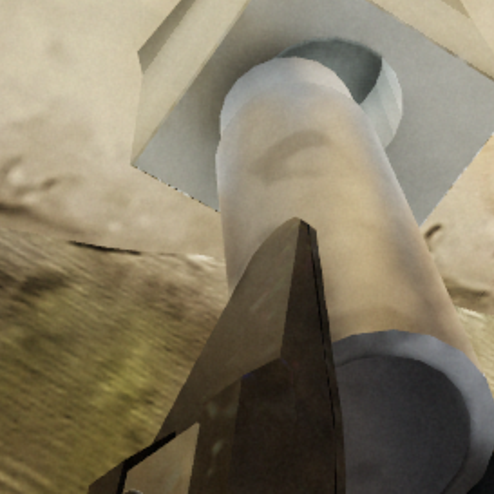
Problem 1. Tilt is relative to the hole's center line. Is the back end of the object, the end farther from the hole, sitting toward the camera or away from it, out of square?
Toward the camera
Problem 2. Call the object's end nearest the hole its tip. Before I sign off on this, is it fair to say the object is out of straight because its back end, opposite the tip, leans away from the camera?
No
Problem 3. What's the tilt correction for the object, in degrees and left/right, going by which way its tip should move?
2.7° right
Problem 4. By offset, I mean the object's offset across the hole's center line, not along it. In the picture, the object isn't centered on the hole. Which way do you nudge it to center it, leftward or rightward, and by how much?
Rightward, 7 mm
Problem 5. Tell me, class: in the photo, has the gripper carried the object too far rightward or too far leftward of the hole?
It has carried it too far leftward.
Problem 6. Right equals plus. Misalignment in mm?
-7 mm
